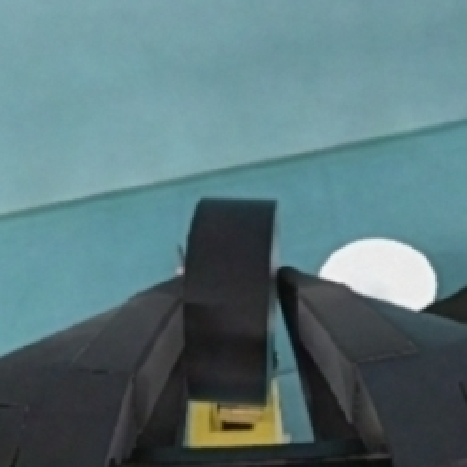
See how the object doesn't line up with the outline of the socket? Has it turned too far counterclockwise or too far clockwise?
clockwise
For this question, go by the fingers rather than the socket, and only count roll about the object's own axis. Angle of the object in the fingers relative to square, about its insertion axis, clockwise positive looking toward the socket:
+7°
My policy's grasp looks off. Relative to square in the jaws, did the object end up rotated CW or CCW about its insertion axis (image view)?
CW
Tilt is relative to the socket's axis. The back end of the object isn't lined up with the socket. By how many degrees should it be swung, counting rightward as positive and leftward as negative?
-5°
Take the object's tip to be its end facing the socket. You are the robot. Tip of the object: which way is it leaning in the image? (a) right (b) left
b
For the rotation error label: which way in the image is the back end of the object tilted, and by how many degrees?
Right, 5°
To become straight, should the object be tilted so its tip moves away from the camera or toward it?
It should be tilted so its tip moves away from the camera.
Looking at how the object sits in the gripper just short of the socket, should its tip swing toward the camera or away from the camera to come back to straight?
Its tip should swing 3° away from the camera.
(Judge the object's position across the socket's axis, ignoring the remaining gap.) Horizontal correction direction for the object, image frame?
left
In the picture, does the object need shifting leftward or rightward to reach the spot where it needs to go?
It needs shifting leftward.
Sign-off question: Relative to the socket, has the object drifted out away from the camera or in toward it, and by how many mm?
In toward the camera, 2.4 mm
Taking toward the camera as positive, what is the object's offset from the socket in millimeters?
2.4 mm
